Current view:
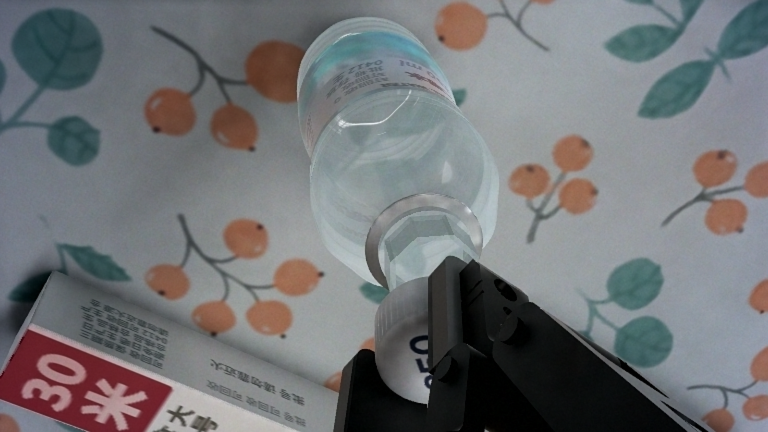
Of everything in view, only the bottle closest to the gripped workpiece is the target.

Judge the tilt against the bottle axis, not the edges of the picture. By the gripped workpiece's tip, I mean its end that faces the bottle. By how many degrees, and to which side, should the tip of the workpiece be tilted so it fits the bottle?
6° to the left
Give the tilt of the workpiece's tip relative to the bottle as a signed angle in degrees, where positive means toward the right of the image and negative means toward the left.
+6°
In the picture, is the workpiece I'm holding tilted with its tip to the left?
No
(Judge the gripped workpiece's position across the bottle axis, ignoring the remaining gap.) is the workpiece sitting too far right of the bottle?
no
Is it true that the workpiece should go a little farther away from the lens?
No
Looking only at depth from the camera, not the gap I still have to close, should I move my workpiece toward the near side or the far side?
Toward the near side.
